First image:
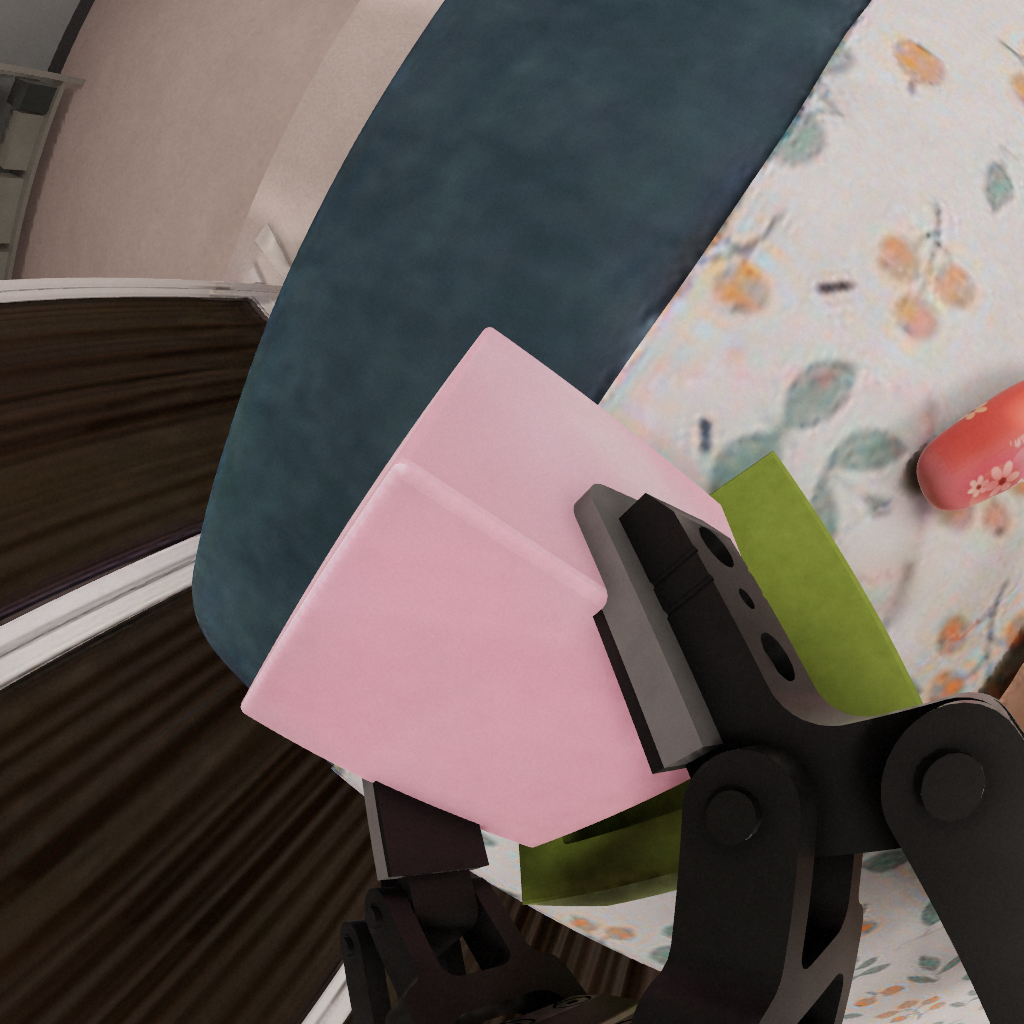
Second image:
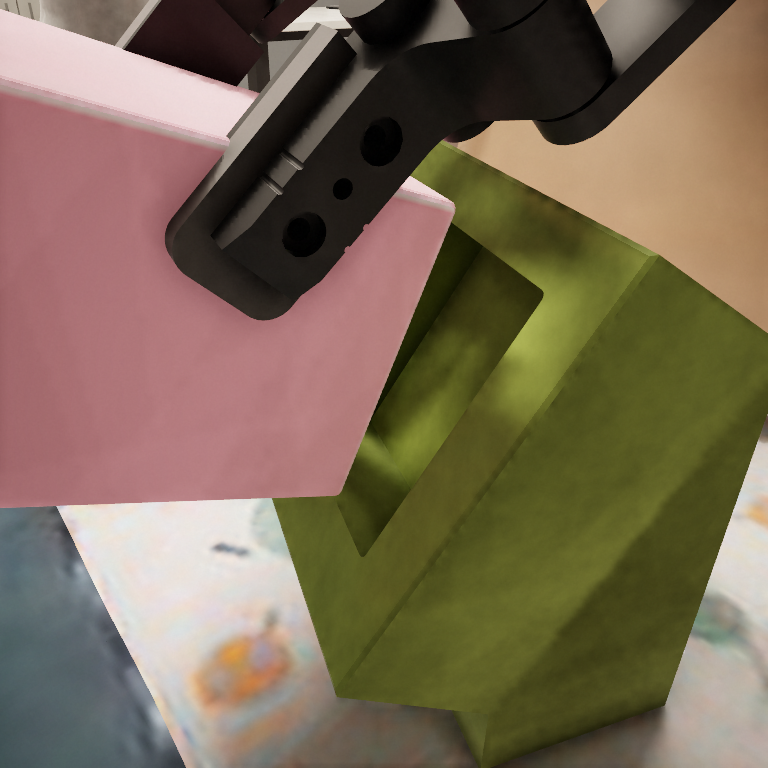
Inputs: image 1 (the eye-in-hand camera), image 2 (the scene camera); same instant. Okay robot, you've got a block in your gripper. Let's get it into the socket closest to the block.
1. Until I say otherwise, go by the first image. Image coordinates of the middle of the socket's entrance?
(654, 694)

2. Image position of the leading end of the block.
(636, 679)

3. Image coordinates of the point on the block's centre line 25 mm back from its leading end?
(549, 629)

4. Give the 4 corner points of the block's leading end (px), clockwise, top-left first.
(550, 653), (722, 504), (799, 720), (532, 850)

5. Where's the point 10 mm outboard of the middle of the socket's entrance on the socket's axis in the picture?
(634, 683)

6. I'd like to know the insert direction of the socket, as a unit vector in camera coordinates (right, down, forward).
[0.69, 0.53, 0.50]

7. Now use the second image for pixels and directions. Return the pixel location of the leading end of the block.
(317, 287)

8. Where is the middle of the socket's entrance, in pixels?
(386, 352)

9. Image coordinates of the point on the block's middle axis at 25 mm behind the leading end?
(210, 271)

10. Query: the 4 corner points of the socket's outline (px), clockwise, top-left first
(405, 188), (546, 293), (362, 560), (286, 389)

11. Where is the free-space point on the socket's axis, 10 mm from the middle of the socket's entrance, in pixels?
(351, 336)

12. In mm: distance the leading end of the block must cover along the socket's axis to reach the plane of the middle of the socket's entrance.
20.4 mm

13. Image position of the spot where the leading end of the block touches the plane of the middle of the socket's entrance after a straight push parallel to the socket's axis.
(390, 321)

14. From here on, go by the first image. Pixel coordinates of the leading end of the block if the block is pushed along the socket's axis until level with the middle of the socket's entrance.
(678, 703)

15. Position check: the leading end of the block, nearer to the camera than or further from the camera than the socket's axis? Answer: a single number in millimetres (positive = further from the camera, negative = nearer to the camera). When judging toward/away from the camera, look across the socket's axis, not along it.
-8.0

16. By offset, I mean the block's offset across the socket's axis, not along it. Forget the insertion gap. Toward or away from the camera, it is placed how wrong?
Too much toward the camera

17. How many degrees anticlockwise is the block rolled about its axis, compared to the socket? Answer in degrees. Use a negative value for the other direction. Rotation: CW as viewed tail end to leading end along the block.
0

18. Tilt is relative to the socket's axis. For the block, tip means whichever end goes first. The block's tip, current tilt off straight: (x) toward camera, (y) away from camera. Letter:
x

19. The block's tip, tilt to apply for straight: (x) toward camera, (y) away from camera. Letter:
y
